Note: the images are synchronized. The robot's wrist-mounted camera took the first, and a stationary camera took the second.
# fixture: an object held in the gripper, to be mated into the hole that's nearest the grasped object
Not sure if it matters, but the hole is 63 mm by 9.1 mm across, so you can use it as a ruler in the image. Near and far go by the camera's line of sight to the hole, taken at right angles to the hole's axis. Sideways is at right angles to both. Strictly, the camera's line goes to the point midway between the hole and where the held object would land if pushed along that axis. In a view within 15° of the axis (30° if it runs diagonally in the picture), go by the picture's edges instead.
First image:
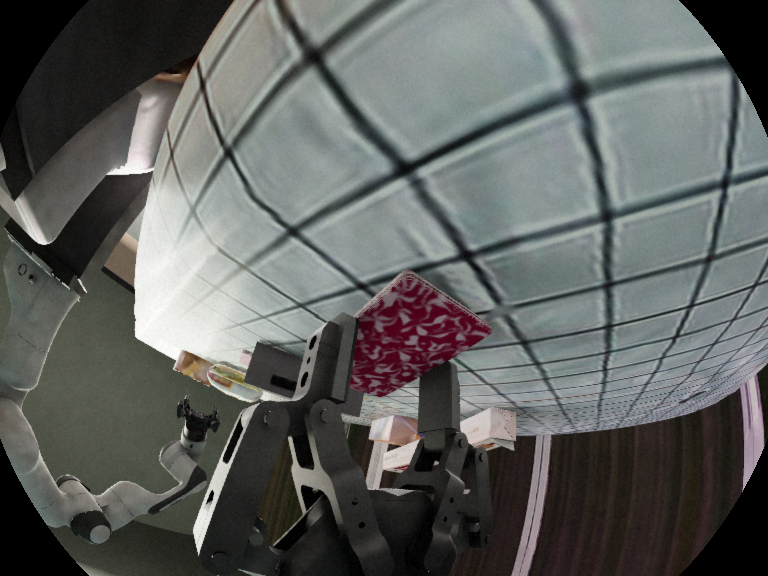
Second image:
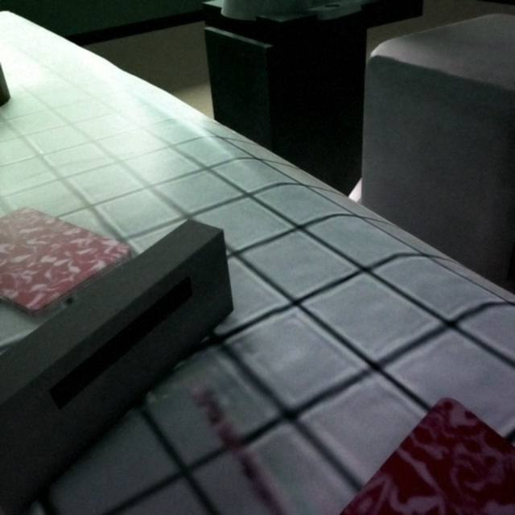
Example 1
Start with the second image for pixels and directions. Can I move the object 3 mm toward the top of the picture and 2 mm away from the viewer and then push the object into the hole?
Not yet. Tilt the object's tail end 18° toward the top of the picture and 10° toward the viewer, pivoting on its leading end. Then make that move, and guide it straight in.
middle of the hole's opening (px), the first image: [304, 390]
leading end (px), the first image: [342, 382]
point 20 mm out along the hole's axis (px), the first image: [310, 388]
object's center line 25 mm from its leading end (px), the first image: [367, 366]
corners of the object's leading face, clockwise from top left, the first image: [302, 364], [379, 391], [379, 397], [301, 370]
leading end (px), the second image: [382, 464]
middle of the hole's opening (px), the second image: [129, 336]
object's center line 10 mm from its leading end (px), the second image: [416, 495]
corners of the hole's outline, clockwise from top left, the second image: [48, 390], [189, 274], [193, 295], [57, 412]
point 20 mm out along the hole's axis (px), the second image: [176, 358]
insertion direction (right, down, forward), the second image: [-0.83, -0.26, 0.50]
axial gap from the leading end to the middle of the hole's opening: 89 mm
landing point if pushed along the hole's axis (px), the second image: [121, 342]
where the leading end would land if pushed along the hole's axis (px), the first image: [308, 391]

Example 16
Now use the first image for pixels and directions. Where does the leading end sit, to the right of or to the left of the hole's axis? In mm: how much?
3 mm right
